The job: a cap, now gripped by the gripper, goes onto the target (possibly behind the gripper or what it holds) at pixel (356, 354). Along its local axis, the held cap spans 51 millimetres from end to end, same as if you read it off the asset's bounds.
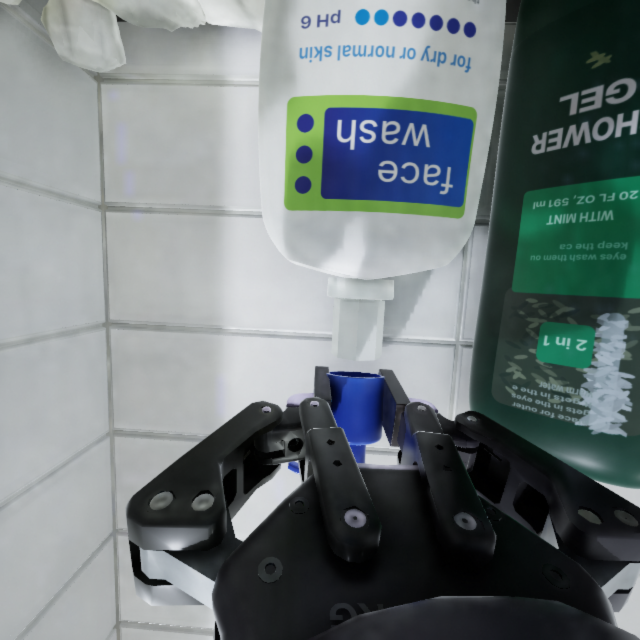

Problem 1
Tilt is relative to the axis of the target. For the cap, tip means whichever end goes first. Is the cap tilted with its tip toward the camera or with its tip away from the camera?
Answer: It's tilted 10° with its tip away from the camera.
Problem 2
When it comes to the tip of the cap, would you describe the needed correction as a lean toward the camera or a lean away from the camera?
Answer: Toward
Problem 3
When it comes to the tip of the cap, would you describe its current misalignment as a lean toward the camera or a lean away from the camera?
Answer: Away
